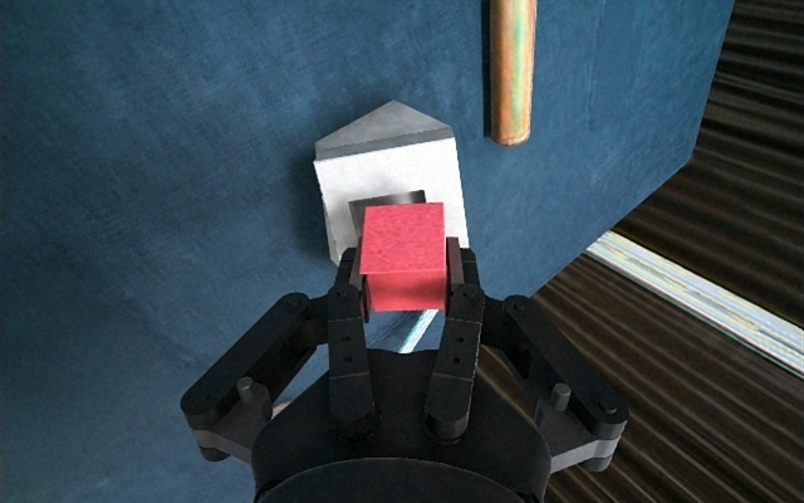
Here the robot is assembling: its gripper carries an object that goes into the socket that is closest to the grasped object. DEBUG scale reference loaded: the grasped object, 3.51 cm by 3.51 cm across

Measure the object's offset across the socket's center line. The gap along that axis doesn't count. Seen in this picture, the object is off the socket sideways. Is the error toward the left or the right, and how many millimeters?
Toward the right, 7.4 mm
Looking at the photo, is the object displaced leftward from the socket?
No
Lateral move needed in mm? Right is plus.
-7.4 mm
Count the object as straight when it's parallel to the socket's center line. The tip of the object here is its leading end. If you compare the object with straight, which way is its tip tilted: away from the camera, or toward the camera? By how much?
Toward the camera, 31.0 degrees
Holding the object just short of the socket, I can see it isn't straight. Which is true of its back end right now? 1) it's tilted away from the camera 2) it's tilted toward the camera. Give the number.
1
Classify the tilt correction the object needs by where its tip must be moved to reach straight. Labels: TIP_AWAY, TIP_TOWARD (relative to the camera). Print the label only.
TIP_AWAY
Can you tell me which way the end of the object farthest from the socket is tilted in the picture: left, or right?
Right
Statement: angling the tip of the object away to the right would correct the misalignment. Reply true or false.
true
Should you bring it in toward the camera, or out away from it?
Out away from it
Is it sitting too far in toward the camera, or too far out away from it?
Too far in toward the camera
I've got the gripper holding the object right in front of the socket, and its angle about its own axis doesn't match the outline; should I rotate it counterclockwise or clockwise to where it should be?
Rotate it 3.8° counterclockwise.
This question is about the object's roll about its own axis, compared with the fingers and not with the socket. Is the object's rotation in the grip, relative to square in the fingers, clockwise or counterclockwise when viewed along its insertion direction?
Counterclockwise
